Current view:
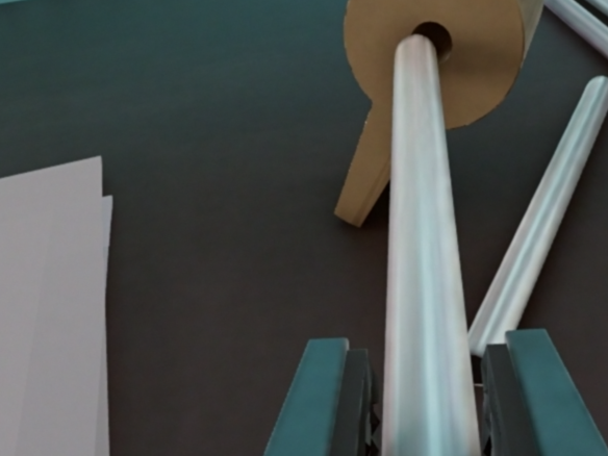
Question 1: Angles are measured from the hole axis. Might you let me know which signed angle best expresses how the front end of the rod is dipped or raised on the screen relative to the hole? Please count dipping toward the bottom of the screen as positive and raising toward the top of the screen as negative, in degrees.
+6°

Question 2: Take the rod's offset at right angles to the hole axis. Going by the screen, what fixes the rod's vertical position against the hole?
Bring it higher

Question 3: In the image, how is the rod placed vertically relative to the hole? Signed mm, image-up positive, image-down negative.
-0.9 mm

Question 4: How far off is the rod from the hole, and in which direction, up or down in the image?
0.9 mm down

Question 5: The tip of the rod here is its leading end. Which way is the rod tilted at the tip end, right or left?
Left

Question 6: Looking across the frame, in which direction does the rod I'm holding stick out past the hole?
To the left.
